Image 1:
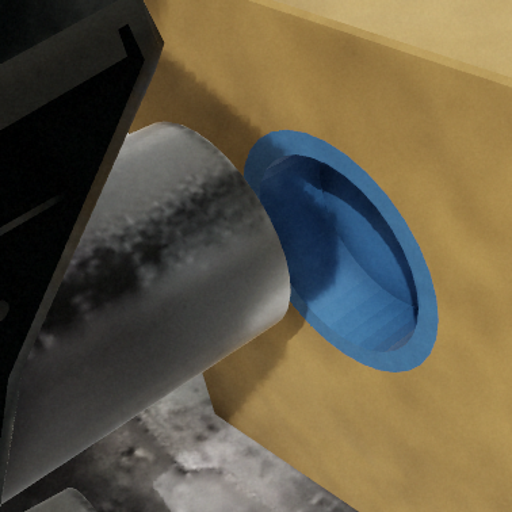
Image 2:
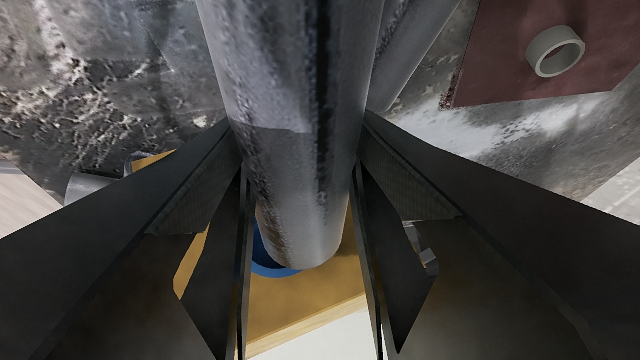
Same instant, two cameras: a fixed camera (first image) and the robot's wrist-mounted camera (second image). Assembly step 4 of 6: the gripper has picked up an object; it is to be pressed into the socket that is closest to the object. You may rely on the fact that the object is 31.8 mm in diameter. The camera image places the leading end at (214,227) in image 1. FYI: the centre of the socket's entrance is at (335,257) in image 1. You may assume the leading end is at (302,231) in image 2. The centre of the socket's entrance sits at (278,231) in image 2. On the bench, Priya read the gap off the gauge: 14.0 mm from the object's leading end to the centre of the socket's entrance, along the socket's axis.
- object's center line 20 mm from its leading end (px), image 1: (85,298)
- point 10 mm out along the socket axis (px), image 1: (285,290)
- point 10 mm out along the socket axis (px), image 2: (276,221)
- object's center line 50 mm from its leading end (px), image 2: (298,152)
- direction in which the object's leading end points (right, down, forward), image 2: [-0.02, 0.56, 0.83]
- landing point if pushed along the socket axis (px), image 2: (303,245)
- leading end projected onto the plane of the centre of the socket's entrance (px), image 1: (290,184)
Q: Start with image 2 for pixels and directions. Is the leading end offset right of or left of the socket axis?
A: right
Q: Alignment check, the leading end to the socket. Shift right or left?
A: left
